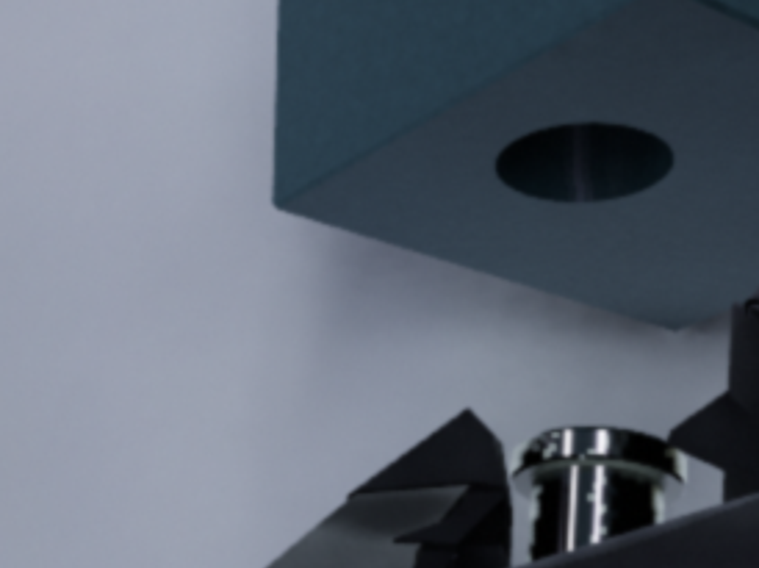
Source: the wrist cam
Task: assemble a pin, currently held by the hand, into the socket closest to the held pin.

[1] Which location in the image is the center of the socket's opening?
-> (584, 164)
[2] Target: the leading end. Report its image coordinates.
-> (599, 455)
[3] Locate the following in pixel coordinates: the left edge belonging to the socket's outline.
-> (495, 168)
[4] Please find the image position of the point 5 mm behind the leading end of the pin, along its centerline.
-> (597, 509)
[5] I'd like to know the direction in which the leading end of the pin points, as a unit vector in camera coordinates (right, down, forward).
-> [0.04, -0.87, 0.49]
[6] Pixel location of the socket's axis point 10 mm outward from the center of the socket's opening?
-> (589, 255)
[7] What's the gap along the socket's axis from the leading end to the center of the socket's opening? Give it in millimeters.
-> 33.0 mm
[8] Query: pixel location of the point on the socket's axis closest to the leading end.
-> (600, 481)
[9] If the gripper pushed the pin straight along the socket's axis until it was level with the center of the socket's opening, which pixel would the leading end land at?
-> (583, 129)
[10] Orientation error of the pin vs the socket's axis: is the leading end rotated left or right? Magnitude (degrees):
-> right, 5°
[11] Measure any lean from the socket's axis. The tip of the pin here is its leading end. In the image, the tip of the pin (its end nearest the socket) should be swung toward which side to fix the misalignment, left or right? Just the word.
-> left
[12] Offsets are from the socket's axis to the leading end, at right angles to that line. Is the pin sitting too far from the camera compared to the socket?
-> No
